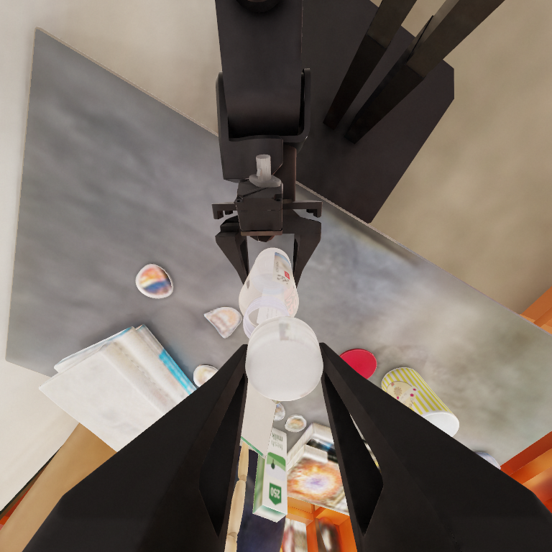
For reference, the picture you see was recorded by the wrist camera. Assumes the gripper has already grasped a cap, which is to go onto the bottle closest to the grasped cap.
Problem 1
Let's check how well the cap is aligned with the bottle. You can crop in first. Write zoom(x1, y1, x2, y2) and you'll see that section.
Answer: zoom(230, 280, 350, 400)
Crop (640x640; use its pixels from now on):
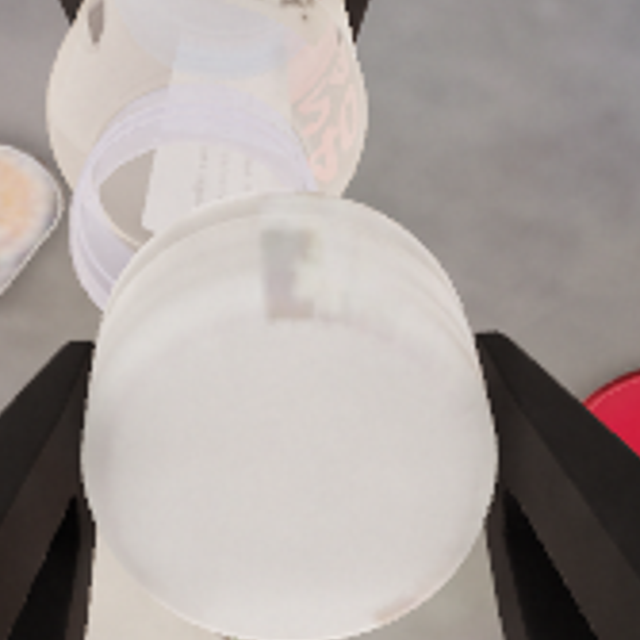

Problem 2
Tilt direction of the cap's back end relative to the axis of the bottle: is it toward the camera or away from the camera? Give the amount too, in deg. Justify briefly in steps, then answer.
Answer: If it were straight, the cap would be seen about 39° from end-on
It's seen about 34° from end-on
Its back end leans 39 - 34 = 5° toward the camera, so its leading end points away from the camera
=> Toward, 5 degrees

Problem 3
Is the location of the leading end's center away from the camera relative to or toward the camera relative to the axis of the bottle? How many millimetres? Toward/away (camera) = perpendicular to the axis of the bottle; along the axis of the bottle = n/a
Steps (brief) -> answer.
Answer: Leading end at (283, 354), bottle at (193, 247)
Gap along the axis ≈ 26.8 mm
Pushed straight on, it lands at (278, 225)
Its miss has a component of 25.0 px toward the camera
Scale that way ≈ 6.2 px/mm
Offset = 25.0 / 6.2 = 4.0 mm
=> Toward, 4.0 mm
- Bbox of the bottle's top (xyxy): [69, 136, 316, 349]
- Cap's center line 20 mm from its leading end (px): (289, 480)
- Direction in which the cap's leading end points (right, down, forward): [0.01, -0.22, 0.98]
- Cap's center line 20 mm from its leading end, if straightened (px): (288, 496)
